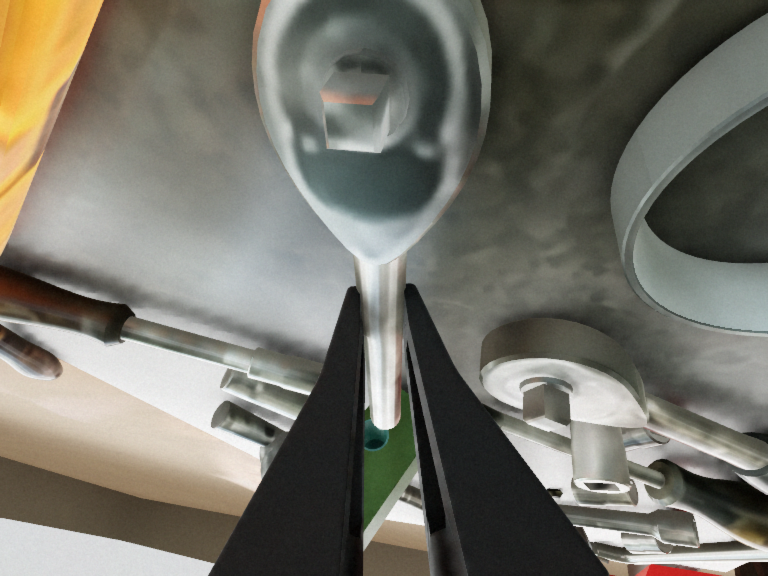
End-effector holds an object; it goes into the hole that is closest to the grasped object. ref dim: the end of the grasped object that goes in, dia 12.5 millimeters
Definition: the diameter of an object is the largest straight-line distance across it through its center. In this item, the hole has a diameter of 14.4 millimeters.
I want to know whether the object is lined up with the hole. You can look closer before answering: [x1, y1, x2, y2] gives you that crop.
[310, 340, 460, 490]
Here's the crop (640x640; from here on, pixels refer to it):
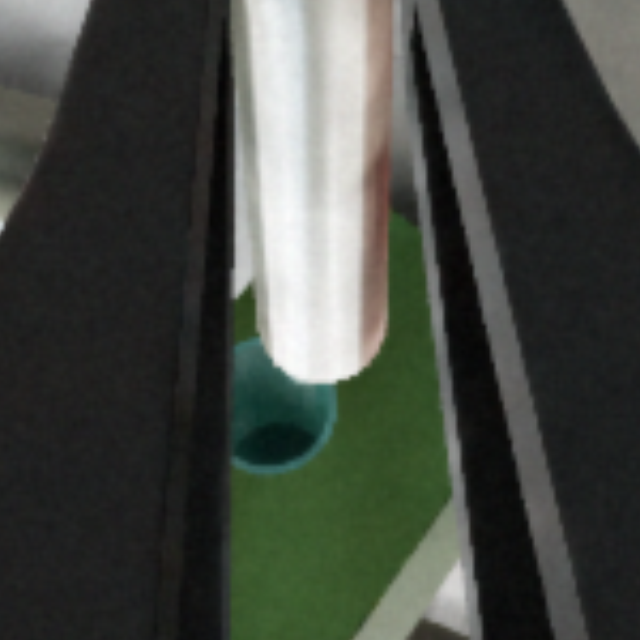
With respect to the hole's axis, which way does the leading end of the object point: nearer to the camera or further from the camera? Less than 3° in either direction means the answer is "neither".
nearer
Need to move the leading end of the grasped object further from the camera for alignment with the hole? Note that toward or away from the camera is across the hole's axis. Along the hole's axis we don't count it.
yes
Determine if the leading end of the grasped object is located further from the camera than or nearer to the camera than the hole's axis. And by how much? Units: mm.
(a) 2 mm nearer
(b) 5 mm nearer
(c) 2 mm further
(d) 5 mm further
b
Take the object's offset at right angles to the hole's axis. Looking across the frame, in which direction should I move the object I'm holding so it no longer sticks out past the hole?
To the left.
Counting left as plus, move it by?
6 mm
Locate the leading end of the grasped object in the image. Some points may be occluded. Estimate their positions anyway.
[322, 326]
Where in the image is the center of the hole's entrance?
[269, 403]
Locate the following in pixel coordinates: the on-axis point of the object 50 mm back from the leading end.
[313, 42]
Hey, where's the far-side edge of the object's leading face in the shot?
[316, 267]
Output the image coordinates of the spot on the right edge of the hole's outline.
[329, 397]
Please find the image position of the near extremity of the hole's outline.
[274, 466]
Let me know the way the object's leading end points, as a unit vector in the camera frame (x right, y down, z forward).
[0.02, 0.67, 0.74]
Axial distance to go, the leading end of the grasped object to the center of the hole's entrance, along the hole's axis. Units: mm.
41 mm
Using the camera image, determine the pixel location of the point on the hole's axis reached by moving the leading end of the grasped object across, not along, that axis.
[253, 281]
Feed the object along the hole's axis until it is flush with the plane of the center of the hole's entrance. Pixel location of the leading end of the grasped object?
[327, 443]
